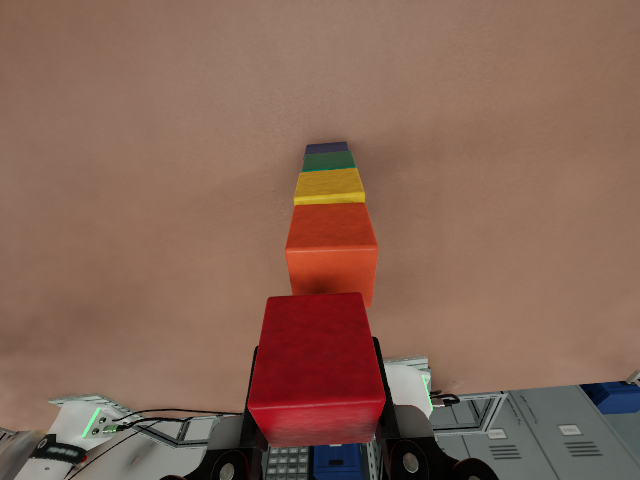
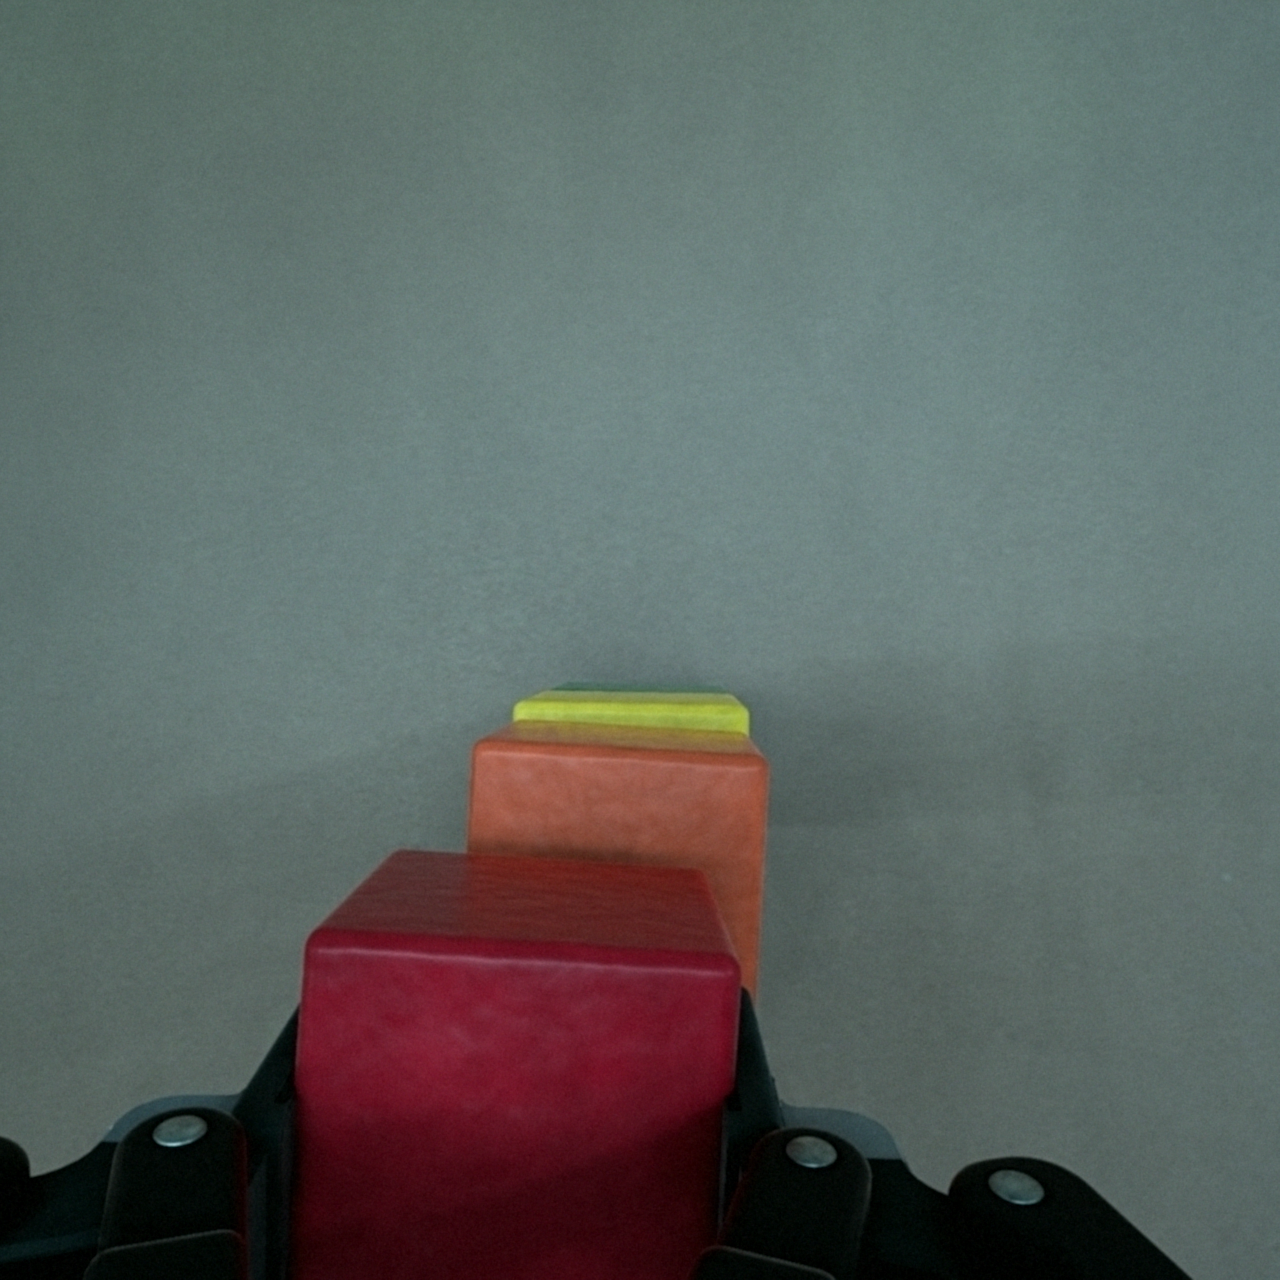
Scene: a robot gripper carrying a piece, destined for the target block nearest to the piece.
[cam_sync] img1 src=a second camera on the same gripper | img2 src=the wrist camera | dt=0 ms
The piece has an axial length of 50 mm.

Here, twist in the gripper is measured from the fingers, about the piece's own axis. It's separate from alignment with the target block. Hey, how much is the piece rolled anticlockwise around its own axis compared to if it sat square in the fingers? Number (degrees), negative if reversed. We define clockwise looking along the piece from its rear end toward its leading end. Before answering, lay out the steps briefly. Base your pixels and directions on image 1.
Across its leading end, its midline runs from (274, 323) to (358, 318)
Square in the fingers, that would run from (274, 324) to (358, 317)
So it's rolled about 2° clockwise
Answer: -2
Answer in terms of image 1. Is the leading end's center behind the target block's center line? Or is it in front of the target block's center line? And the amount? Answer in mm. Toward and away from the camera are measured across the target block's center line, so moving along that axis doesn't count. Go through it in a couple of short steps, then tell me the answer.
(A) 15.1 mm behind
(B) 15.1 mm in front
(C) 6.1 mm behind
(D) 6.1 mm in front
Image 1: leading end at (316, 320), target block at (332, 282)
Image 2: leading end at (538, 1015), target block at (611, 901)
Let g be the gap along the axis, d the offset away from image 1's camera, and s the offset to the right in image 1
s ≈ -8.9 mm
In image 1 it looks 21.2 mm out along the axis: 0.73 g + 0.68 d + 0.03 s = 21.2
In image 2 it looks 19.1 mm out along the axis: 0.23 g + 0.96 d - 0.12 s = 19.1
Solving: g = 15.3 mm, d = 15.1 mm
Answer: A
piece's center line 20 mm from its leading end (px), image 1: (317, 355)
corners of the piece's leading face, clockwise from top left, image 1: (267, 294), (361, 289), (356, 341), (280, 346)
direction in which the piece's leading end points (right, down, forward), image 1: [-0.03, -0.59, 0.80]
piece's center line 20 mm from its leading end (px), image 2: (528, 1065)
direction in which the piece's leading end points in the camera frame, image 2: [-0.02, -0.01, 1.00]
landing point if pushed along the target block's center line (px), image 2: (549, 984)
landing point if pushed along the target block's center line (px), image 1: (317, 299)
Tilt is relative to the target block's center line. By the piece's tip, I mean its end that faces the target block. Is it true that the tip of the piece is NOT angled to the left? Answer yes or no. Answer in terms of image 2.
no
